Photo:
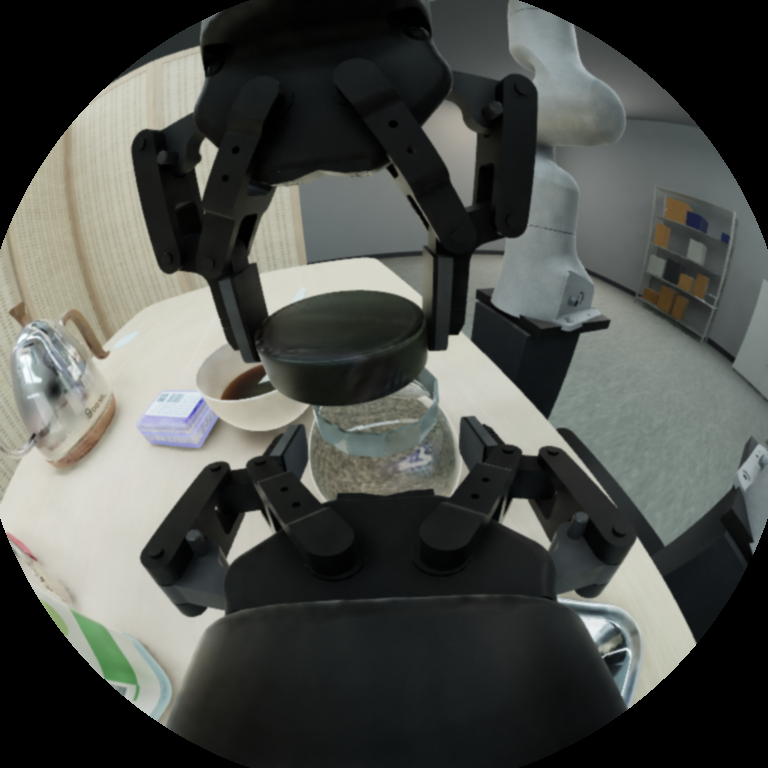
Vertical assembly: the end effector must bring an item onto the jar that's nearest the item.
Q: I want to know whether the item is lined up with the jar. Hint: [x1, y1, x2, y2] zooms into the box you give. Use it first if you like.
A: [210, 250, 520, 560]
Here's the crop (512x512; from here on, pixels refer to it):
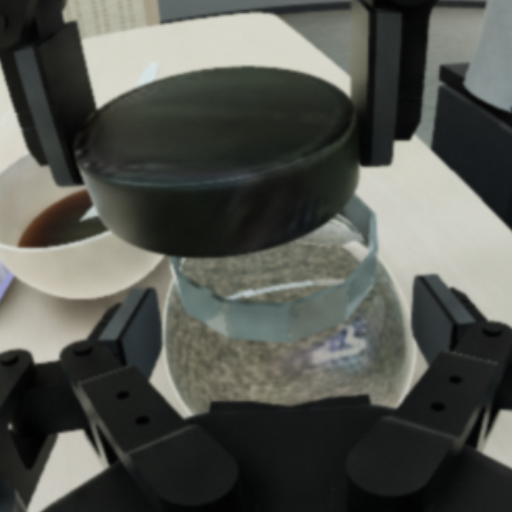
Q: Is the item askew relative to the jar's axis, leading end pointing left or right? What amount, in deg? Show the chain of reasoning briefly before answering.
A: Leading end at (225, 170)
10 mm back along its center line: (220, 135)
If it were straight, that would be at (220, 135)
The difference has a component of 0.2 px left
At about 4.12 px/mm, that's 0.2 / 4.12 = 0.0 mm
Its top leans asin(0.0 / 10) = 0° that way
Answer: 0°
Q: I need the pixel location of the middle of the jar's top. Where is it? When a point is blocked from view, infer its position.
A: (270, 226)
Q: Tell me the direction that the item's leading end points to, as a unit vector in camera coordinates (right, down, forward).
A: [0.04, 0.80, 0.60]
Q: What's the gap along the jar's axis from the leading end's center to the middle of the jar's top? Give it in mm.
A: 20.8 mm
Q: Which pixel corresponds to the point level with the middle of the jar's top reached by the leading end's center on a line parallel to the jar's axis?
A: (233, 234)
